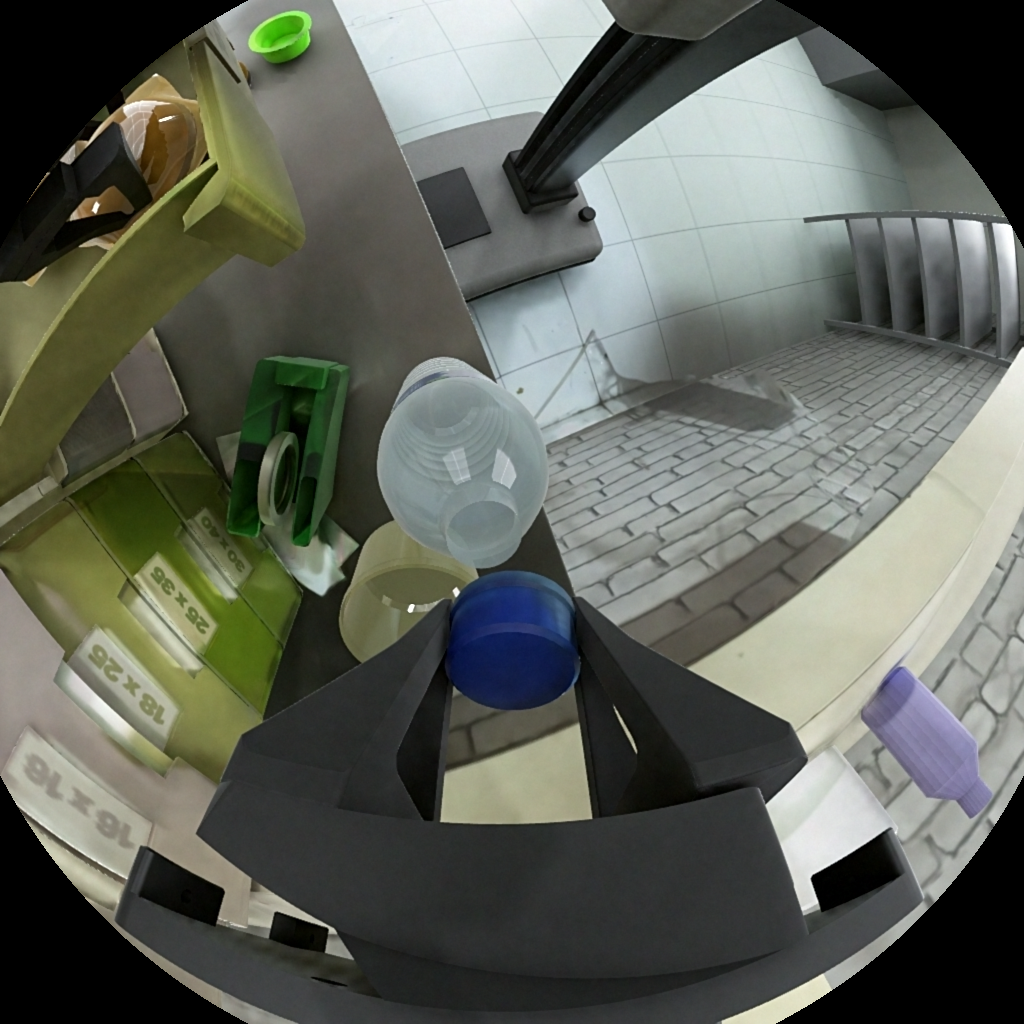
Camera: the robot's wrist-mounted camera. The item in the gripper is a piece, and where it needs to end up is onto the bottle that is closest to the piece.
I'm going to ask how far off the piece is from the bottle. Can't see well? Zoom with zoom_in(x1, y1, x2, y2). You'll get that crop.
zoom_in(350, 440, 620, 710)
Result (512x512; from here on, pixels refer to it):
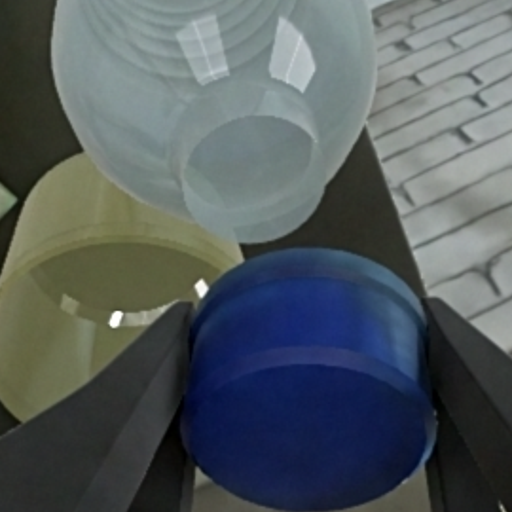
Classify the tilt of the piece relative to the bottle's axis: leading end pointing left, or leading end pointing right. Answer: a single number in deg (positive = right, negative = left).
13
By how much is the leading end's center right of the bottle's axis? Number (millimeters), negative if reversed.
0.2
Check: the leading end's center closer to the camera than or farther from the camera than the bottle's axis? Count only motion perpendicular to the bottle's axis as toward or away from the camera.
farther
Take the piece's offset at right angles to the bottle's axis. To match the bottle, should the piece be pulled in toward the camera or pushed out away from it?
Pulled in
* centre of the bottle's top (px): x=255, y=182
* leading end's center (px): x=309, y=344
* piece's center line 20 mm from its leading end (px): x=308, y=447
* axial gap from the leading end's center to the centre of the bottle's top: 33.4 mm
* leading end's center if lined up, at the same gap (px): x=291, y=295
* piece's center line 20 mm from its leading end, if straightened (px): x=342, y=442
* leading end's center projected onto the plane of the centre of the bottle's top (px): x=270, y=226
